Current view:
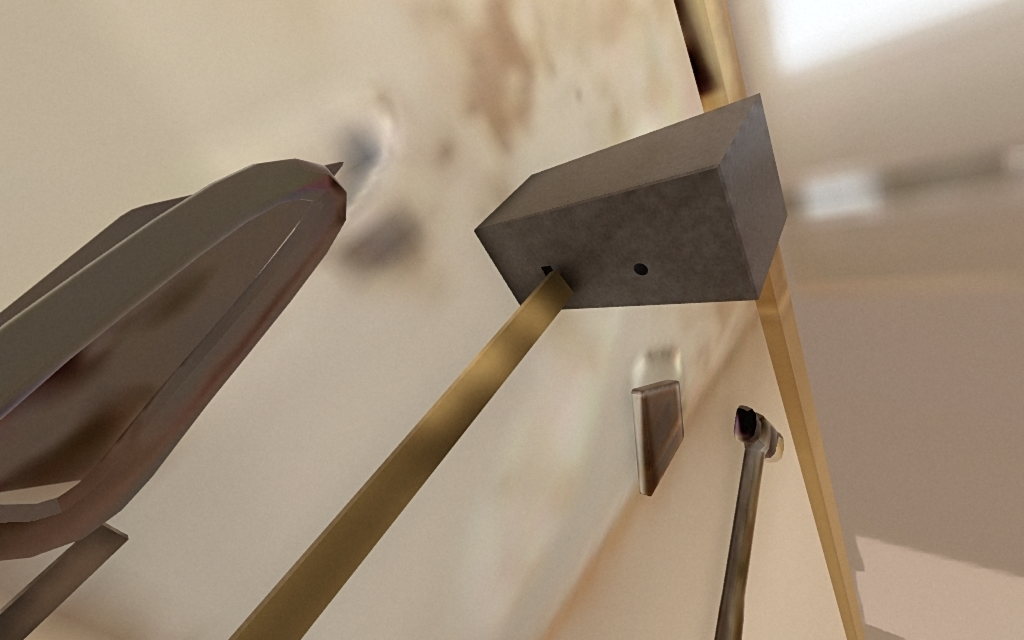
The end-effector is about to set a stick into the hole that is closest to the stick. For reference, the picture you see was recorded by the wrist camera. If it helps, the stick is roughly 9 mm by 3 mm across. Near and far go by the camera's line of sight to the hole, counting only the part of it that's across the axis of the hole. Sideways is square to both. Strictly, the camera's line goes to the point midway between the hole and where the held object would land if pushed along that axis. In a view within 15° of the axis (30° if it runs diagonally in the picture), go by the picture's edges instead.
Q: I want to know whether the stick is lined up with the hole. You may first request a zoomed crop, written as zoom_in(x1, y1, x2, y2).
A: zoom_in(510, 240, 620, 350)
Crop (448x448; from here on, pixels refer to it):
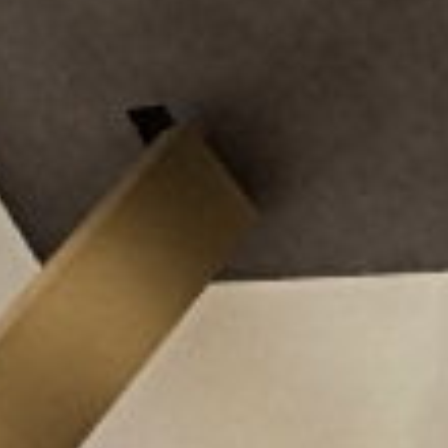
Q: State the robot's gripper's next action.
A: Swing the stick's back end 2° right, pivoting on its leading end. Roll it 13° clockwise, as seen from its back end. Shift the stick 3 mm left and 2 mm to the far side. Then guide it straight in.
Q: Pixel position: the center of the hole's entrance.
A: (174, 160)
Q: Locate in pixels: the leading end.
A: (211, 174)
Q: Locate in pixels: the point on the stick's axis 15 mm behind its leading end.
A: (101, 307)
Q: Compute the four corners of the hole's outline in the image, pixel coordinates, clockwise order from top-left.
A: (125, 110), (164, 104), (223, 211), (183, 214)
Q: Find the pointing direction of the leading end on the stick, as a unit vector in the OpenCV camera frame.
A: [0.56, -0.64, 0.53]
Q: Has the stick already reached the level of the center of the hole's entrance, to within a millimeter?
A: Yes
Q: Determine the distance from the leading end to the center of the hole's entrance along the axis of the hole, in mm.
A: 0 mm
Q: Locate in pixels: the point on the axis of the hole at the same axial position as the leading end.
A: (171, 164)
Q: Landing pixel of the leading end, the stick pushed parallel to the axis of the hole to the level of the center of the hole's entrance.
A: (214, 171)
